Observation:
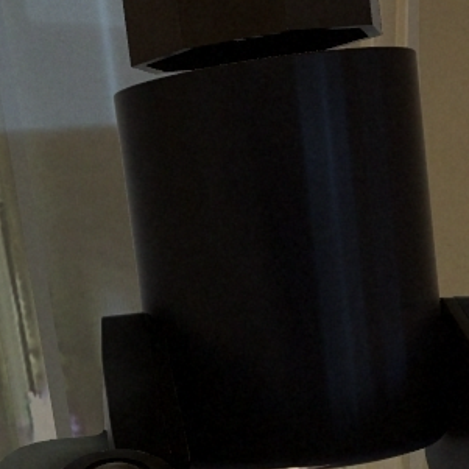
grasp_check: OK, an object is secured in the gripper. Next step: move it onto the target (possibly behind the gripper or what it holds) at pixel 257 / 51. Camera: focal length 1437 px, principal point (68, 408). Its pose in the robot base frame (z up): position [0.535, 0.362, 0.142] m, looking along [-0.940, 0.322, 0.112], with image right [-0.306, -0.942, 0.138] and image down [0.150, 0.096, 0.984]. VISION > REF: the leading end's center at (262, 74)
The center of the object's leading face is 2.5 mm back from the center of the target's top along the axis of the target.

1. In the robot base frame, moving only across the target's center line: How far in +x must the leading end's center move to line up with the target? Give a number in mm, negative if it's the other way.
+2.0
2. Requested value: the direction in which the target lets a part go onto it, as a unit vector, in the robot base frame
[0.00, 0.00, -1.00]
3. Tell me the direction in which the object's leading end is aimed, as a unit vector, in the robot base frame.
[0.00, -0.01, -1.00]
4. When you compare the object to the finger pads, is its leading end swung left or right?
left
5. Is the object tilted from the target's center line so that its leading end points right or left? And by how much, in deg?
0 degrees
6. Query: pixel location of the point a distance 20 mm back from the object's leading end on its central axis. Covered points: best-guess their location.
(282, 248)
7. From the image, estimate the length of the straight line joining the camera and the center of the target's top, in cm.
16.9 cm
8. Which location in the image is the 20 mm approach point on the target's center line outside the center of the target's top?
(279, 227)
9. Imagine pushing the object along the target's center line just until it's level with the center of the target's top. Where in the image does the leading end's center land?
(259, 52)
